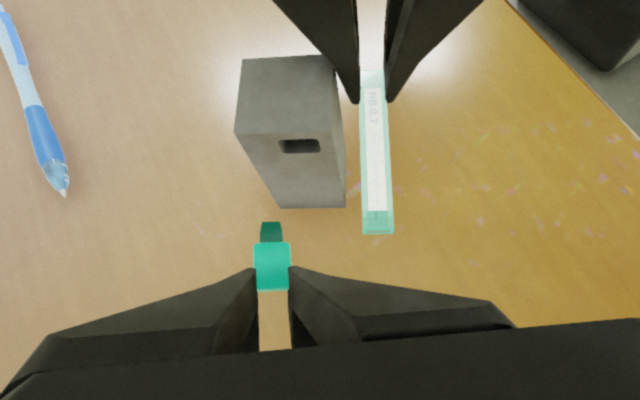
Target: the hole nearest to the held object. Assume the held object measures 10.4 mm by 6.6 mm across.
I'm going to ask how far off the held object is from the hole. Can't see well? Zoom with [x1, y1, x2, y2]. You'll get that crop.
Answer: [140, 90, 400, 350]
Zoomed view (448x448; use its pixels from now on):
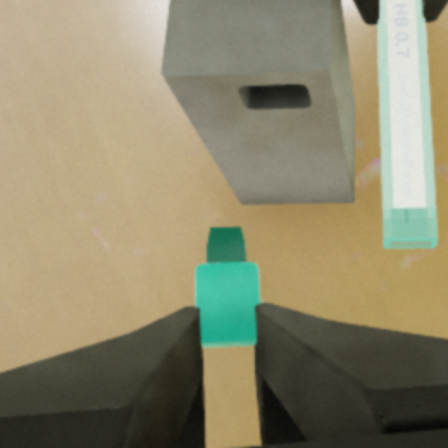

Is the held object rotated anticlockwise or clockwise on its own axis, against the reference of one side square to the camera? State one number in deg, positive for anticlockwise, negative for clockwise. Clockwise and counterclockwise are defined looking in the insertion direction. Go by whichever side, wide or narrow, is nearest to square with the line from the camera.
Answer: -1

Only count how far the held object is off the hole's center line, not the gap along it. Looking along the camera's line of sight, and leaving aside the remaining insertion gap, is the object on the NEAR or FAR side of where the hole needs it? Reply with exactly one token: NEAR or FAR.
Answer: NEAR

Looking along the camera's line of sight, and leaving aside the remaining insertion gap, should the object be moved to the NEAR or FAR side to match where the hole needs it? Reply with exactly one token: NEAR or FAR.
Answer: FAR

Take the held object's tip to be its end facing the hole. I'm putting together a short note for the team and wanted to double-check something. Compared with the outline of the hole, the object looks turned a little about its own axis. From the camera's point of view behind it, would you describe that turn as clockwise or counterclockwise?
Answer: Clockwise

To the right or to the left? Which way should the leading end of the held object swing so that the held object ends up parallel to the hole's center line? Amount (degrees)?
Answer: 6° right

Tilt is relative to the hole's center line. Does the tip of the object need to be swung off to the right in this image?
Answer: Yes.

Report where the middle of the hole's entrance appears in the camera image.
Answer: (275, 97)

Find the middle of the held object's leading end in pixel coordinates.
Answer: (225, 229)

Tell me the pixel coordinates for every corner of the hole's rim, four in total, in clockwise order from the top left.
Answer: (235, 86), (306, 83), (312, 107), (246, 109)

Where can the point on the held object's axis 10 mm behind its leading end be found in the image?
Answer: (227, 286)

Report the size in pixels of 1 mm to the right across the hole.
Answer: 5.3

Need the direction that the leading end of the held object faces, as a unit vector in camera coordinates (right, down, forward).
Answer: [-0.07, -0.93, 0.37]

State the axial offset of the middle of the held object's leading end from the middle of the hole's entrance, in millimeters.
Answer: 27

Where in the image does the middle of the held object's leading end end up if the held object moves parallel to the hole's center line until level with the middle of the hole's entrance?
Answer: (236, 87)
